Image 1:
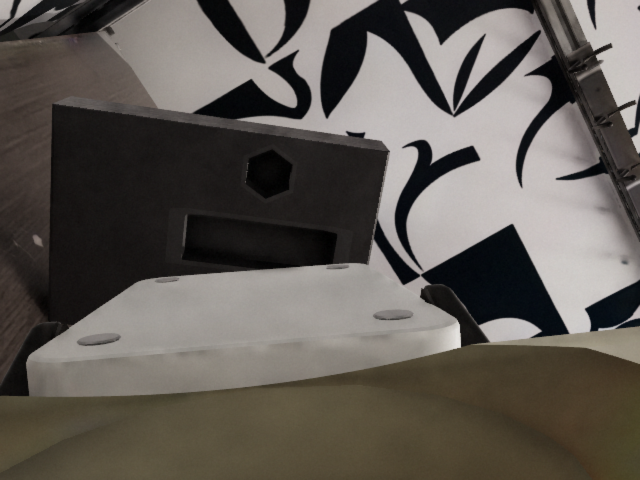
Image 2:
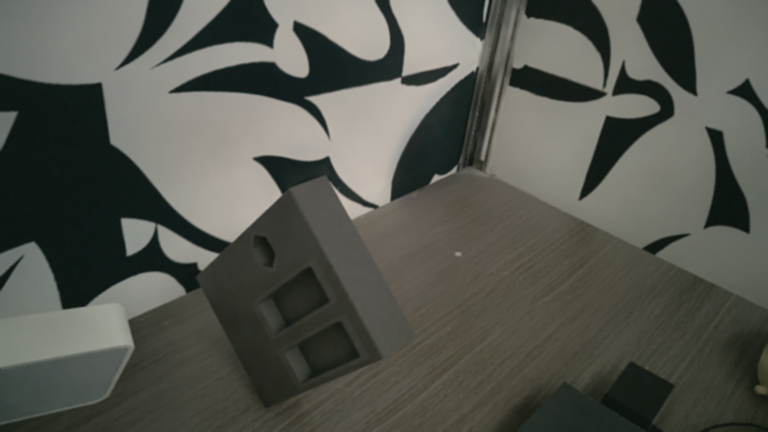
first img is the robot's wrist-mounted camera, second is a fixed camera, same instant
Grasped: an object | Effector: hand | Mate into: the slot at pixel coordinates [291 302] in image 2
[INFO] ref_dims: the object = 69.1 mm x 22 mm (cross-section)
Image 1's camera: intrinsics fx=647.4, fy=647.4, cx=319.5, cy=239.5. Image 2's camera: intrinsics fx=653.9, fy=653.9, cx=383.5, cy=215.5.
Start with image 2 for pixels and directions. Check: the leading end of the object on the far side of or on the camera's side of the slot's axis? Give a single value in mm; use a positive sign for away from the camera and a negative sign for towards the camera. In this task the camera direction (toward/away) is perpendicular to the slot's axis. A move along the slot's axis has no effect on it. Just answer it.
1.3
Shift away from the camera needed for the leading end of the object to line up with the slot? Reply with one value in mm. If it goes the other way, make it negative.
-1.3
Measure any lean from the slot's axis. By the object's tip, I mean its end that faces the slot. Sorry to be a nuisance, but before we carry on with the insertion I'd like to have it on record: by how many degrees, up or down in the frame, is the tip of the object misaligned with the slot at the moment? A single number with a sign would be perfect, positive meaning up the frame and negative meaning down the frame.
-16°
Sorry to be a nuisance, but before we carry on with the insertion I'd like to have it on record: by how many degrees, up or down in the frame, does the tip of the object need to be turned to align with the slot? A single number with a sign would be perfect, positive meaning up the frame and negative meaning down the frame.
+16°
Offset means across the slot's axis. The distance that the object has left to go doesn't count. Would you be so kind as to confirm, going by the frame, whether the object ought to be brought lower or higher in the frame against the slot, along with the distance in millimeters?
Lower, 16.9 mm
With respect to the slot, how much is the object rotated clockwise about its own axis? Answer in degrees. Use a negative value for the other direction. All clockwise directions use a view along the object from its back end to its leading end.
-11
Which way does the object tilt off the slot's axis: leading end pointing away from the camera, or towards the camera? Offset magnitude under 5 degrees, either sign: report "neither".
neither
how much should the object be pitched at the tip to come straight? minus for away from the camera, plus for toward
-2°
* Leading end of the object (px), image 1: (256, 304)
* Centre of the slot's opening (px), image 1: (259, 245)
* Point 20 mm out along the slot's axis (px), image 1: (258, 261)
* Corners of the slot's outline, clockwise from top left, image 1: (185, 212), (337, 232), (330, 277), (181, 259)
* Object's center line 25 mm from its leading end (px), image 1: (255, 319)
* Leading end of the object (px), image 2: (116, 353)
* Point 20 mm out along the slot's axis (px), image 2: (264, 316)
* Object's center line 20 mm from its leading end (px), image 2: (72, 361)
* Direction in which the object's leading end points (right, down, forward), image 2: [0.78, -0.06, 0.62]
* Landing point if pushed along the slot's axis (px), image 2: (277, 276)
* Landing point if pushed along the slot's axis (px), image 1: (264, 211)
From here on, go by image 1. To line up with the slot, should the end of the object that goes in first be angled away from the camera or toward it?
toward
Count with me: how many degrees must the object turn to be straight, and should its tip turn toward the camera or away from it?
16 degrees, toward the camera.
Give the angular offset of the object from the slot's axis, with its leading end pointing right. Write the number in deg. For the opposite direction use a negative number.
0
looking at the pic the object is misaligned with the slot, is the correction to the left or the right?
to the left
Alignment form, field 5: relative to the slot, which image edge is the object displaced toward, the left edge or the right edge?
Right edge
